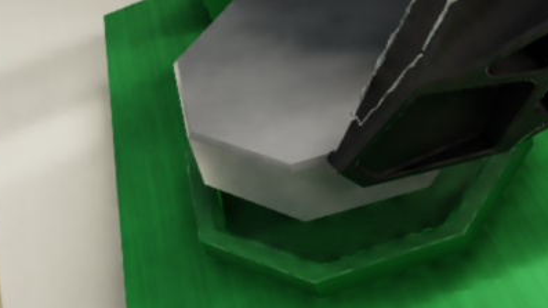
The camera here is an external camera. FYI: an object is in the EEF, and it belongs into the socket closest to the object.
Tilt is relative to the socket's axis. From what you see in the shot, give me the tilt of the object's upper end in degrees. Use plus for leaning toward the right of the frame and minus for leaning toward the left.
5°
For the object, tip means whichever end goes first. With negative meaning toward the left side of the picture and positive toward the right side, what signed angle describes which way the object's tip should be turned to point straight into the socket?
+5°
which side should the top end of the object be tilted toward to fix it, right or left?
left
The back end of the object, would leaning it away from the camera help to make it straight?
Yes
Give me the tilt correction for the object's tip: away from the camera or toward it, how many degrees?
Toward the camera, 2°
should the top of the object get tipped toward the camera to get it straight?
no
